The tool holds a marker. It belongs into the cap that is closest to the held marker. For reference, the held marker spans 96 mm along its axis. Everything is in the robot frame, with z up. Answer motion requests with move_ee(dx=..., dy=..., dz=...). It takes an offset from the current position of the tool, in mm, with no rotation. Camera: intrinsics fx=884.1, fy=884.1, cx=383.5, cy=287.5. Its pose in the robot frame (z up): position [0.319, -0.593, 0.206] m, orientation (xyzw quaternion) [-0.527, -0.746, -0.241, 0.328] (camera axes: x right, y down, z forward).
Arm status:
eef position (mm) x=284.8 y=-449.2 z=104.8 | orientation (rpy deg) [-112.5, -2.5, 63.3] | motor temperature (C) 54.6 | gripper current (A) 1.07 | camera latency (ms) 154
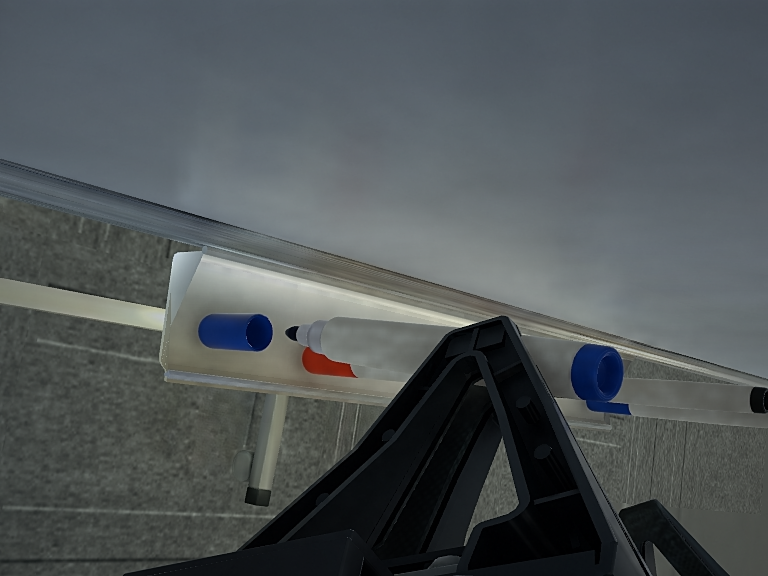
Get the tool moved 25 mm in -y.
move_ee(dx=0.0, dy=-25.0, dz=0.0)
